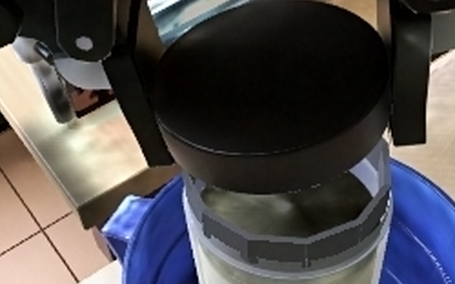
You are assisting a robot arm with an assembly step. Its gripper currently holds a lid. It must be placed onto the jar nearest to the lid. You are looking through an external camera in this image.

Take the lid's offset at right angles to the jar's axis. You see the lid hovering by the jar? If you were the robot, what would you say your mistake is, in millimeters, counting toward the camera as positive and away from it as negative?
-12 mm
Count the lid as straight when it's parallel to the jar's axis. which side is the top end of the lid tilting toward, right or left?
left
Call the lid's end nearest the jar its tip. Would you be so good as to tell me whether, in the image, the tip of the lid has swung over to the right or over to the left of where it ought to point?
It has swung 7.4° over to the right.
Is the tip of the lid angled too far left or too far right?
Too far right
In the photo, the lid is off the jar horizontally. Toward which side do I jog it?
The right side
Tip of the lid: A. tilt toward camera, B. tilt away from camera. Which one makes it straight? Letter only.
A
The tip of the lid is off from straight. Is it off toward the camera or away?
away
